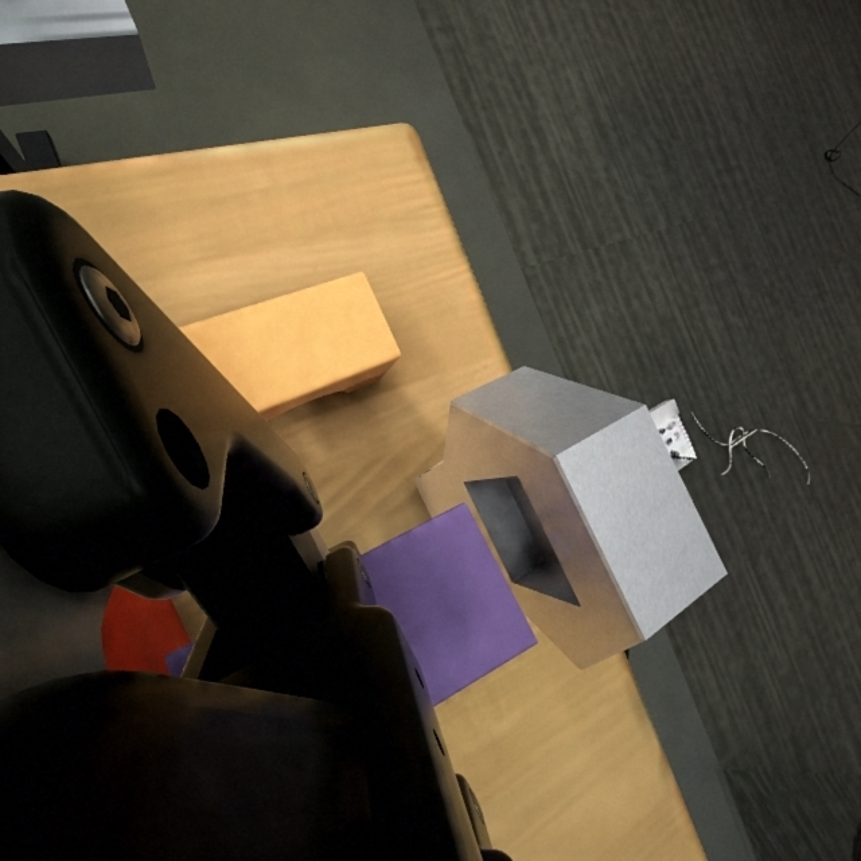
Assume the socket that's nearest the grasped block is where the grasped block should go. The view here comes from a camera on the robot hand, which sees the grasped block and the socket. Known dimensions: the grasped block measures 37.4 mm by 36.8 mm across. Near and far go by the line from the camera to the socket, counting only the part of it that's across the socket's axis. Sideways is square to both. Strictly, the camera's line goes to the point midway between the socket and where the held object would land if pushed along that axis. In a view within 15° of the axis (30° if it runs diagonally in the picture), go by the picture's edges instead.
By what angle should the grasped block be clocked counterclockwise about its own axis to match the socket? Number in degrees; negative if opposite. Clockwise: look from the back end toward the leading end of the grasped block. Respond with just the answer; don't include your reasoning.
-11
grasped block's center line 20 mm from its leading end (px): [420, 603]
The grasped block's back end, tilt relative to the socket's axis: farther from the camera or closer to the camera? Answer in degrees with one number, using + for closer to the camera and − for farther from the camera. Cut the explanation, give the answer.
-7
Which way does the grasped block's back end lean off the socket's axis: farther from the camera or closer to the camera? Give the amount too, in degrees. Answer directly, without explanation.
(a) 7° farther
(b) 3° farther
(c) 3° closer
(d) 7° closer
a
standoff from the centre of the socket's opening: 14.0 mm
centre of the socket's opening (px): [514, 536]
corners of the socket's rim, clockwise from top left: [463, 481], [517, 475], [581, 607], [511, 582]
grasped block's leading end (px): [484, 567]
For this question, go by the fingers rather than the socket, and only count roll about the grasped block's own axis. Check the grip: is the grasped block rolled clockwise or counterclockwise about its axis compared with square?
counterclockwise
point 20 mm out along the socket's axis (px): [458, 570]
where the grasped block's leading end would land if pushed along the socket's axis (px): [523, 543]
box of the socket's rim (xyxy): [463, 475, 581, 607]
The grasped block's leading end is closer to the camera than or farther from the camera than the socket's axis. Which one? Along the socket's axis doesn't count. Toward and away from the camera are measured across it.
closer
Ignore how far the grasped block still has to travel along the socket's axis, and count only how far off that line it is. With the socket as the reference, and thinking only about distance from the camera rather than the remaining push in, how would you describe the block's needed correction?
Further from the camera
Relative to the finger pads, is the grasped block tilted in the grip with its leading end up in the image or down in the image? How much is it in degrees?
down, 1°
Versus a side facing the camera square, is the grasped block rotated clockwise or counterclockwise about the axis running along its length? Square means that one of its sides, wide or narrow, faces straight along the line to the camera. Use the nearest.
clockwise
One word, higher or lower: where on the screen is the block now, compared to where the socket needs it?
lower
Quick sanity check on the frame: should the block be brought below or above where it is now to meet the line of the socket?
Above
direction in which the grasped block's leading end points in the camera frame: [0.89, -0.42, 0.21]
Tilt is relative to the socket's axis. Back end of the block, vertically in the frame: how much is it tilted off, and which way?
3°, up
